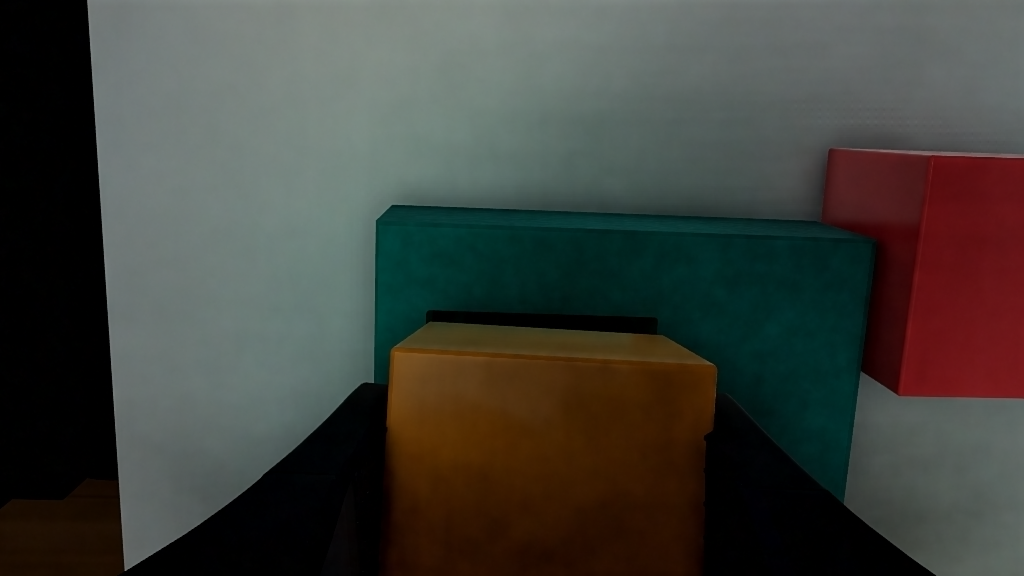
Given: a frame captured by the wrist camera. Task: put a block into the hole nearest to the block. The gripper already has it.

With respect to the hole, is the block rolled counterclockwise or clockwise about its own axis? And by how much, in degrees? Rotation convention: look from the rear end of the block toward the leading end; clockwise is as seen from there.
1° clockwise
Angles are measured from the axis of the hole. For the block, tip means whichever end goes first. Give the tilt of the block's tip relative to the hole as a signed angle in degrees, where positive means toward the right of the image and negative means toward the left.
+2°
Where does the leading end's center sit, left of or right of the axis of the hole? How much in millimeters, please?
0.3 mm left
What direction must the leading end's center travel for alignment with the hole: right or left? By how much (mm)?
0.3 mm right
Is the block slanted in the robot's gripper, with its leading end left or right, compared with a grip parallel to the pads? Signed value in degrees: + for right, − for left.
0
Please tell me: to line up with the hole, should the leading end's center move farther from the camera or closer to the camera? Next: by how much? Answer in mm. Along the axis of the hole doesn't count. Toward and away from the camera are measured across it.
0.3 mm closer
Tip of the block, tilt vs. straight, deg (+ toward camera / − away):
-10°
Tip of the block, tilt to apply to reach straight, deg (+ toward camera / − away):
10°
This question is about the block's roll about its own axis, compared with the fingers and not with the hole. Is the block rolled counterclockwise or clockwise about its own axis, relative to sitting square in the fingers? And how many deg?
1° clockwise
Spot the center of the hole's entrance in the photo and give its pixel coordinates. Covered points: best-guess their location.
(537, 424)
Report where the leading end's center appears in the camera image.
(540, 445)
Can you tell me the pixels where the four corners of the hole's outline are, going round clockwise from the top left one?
(426, 310), (659, 317), (642, 530), (421, 526)
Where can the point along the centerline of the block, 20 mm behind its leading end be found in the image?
(541, 476)
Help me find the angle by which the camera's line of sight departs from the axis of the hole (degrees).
21
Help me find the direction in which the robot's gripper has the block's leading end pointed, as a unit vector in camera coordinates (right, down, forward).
[0.02, -0.04, 1.00]
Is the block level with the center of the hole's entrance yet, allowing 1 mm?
no
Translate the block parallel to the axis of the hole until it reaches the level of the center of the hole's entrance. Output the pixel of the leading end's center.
(536, 425)
